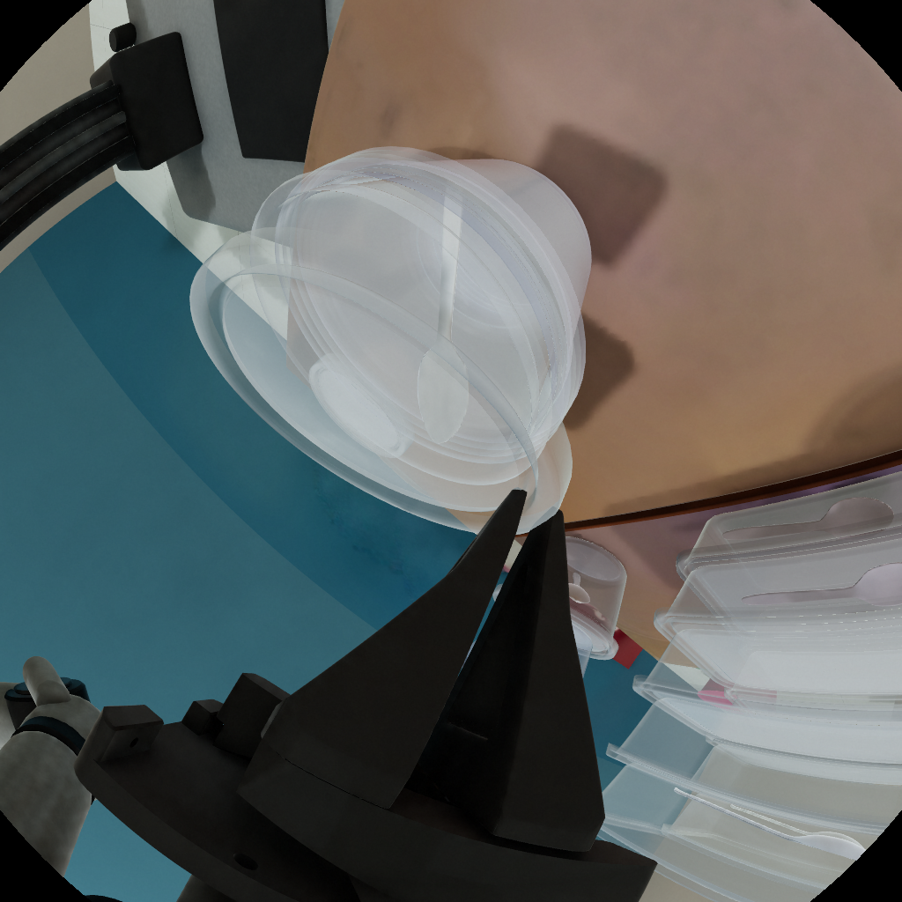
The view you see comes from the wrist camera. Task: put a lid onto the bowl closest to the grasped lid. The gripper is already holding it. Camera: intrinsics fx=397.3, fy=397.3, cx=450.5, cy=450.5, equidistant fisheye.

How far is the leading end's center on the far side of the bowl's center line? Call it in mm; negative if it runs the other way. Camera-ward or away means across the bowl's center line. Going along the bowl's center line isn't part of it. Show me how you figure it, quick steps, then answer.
Leading end at (364, 410), bowl at (368, 358)
Gap along the axis ≈ 14.3 mm
Pushed straight on, it lands at (395, 378)
Its miss has a component of 5.3 px nearer to the camera
Scale that way ≈ 1.54 px/mm
Offset = 5.3 / 1.54 = 3.4 mm
So: -3.4

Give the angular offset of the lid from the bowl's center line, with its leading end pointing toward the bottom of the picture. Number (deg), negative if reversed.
-9

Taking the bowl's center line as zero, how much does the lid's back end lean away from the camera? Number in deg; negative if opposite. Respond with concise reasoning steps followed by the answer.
If it were straight, the lid would be seen about 68° from end-on
It's seen about 68° from end-on
Its back end leans 68 - 68 = 0°
So: 0

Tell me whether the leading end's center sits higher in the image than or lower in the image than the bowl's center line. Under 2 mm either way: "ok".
Lower

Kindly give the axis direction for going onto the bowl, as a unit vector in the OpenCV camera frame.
[0.55, -0.71, 0.43]

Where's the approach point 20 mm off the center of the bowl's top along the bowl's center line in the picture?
(324, 401)

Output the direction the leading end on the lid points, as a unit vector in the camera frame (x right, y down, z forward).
[0.43, -0.81, 0.40]

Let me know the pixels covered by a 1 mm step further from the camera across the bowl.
1.5

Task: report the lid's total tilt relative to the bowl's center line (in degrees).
9°
